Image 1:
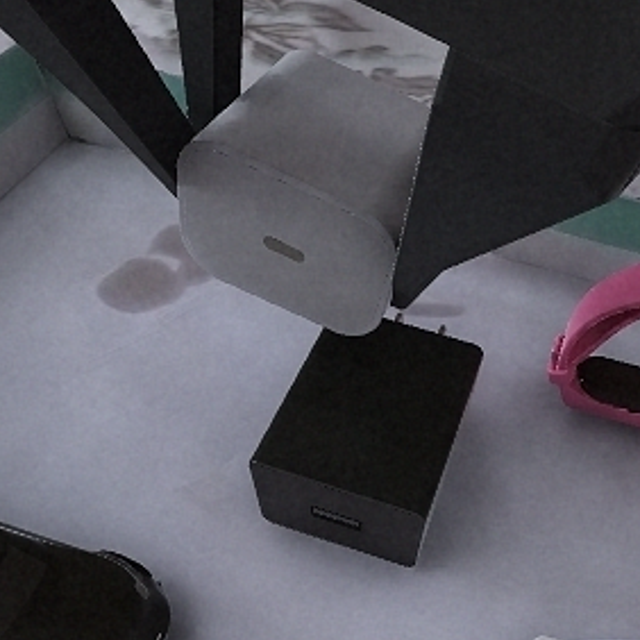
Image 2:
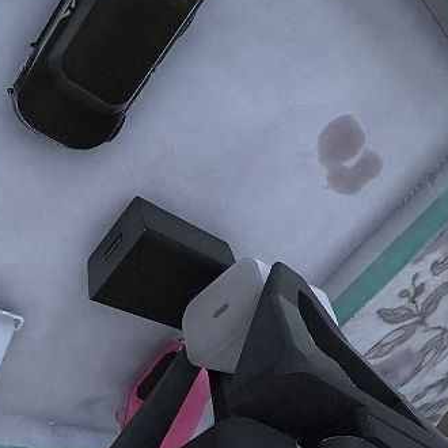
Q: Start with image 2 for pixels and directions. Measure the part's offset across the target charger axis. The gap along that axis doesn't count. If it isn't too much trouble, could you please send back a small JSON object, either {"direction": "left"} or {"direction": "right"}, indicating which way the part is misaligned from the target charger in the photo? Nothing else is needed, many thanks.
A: {"direction": "right"}
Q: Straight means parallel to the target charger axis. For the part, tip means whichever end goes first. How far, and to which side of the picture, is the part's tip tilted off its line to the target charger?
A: 6° to the right
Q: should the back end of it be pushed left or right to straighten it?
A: right
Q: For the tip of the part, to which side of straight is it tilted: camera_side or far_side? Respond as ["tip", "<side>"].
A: ["tip", "camera_side"]
